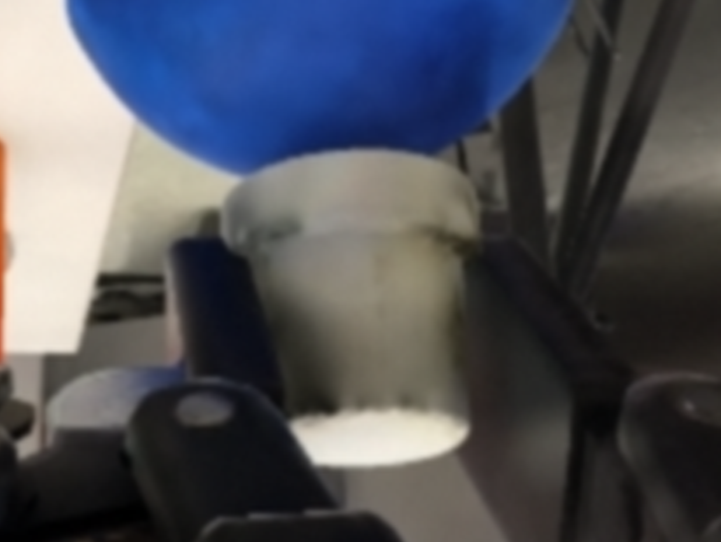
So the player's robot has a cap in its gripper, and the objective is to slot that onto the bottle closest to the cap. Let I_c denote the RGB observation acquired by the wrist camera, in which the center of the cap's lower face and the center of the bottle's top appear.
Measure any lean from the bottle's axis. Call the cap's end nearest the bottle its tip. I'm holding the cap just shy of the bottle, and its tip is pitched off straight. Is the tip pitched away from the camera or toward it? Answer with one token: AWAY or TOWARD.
AWAY
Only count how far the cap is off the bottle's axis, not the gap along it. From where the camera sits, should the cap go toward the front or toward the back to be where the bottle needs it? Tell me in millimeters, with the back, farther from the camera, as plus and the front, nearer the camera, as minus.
+2 mm
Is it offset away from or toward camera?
Toward
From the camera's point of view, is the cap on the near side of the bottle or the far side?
The near side.
